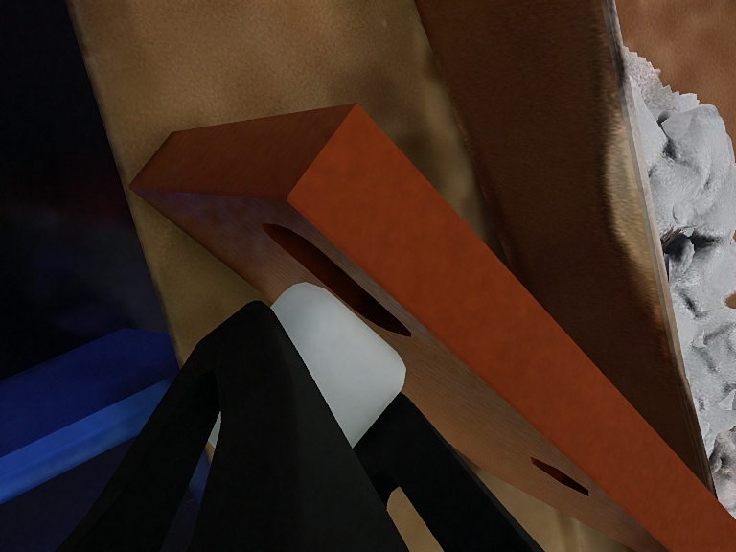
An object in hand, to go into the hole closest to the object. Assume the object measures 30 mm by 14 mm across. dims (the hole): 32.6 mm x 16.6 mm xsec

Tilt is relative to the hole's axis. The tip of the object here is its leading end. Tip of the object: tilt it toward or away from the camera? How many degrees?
Away, 9°

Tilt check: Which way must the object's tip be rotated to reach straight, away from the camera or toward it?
The tip must be rotated 9° away from the camera.

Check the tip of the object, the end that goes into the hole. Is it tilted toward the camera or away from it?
Toward the camera

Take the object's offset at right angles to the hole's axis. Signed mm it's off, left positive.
-7.3 mm

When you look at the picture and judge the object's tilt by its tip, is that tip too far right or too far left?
The tip is too far right.

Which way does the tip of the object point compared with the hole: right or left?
Right

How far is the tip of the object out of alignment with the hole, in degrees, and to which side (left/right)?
6 degrees, right
